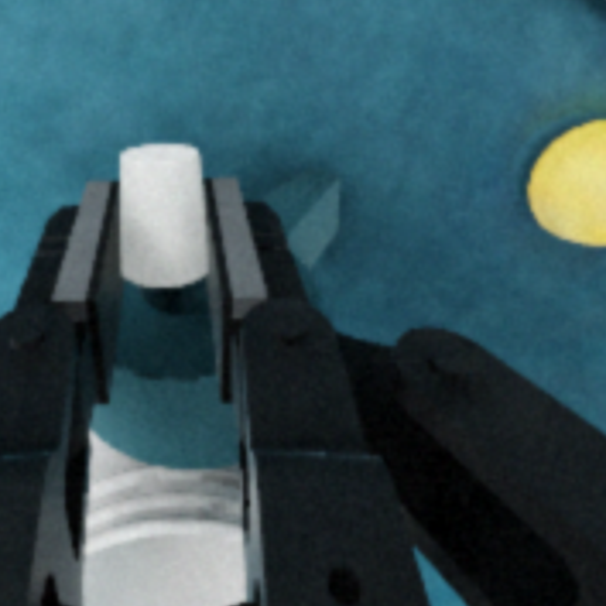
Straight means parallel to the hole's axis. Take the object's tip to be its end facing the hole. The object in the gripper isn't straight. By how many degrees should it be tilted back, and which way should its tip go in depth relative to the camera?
6°, tip away from the camera

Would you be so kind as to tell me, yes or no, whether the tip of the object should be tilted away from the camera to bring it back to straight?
Yes

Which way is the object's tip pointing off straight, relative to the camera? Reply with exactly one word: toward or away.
toward

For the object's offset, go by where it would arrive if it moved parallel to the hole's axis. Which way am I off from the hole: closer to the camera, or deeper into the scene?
Closer to the camera.

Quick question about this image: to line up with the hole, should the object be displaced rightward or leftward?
It should be displaced rightward.
